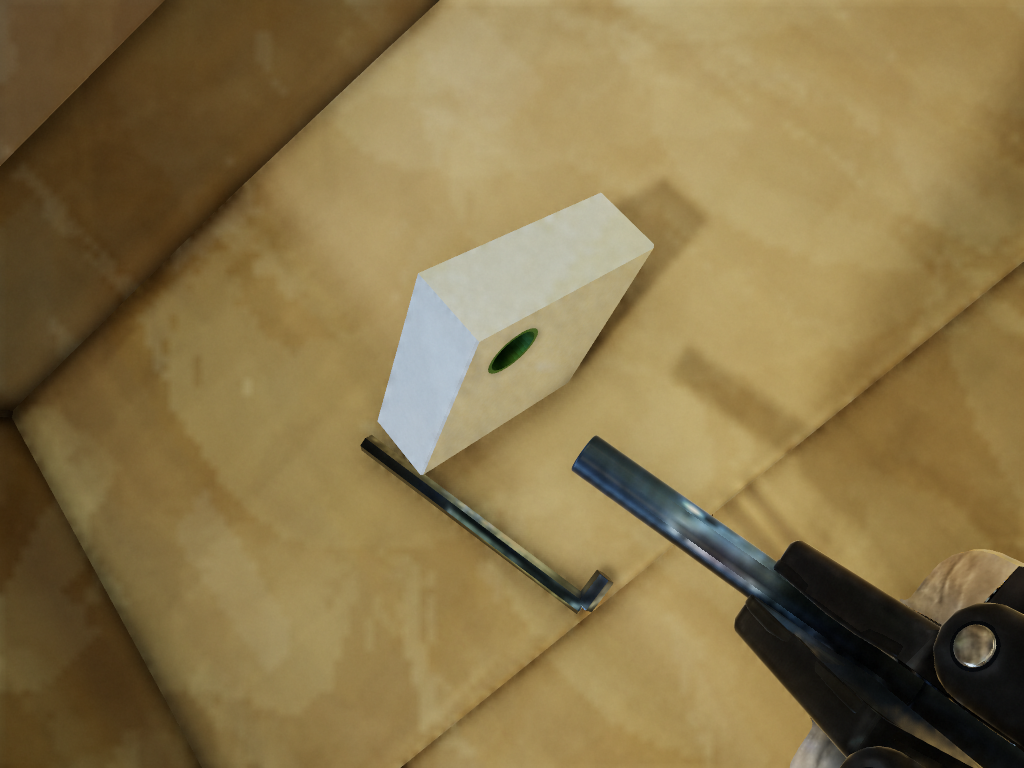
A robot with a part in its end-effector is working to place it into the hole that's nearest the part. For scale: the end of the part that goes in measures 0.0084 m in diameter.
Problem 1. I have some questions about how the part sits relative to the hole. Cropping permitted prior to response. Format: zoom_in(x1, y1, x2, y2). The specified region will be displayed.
zoom_in(410, 270, 750, 610)
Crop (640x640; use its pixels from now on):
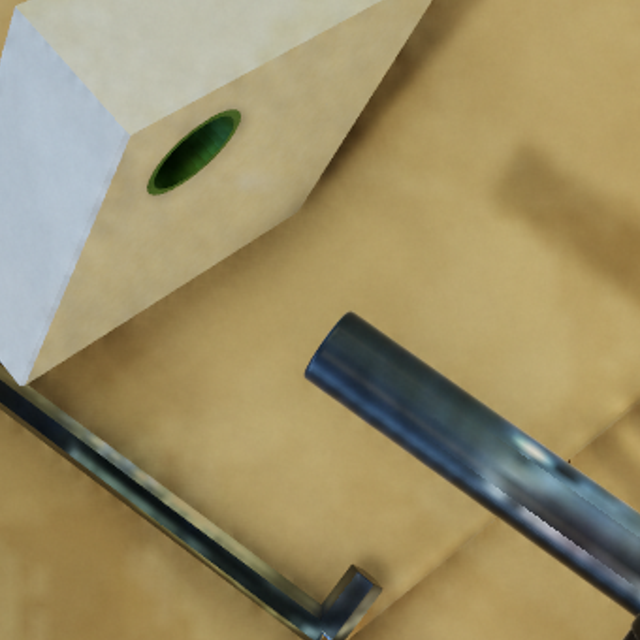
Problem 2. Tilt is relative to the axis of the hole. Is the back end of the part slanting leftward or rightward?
It slants rightward.
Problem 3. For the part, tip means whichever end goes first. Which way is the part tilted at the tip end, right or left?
Left
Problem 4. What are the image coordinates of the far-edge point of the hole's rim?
(204, 164)
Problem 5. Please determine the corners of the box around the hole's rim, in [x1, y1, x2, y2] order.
[153, 115, 234, 189]
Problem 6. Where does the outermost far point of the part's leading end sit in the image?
(328, 345)
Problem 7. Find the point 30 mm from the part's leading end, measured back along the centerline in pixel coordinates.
(580, 524)
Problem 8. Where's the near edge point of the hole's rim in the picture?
(184, 140)
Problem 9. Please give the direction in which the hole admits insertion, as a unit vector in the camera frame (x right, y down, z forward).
[-0.64, -0.72, 0.27]
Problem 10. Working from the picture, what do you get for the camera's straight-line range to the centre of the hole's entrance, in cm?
14.7 cm
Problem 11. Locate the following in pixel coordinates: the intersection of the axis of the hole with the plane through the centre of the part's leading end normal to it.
(348, 324)
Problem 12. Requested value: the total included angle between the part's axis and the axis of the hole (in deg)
13 degrees
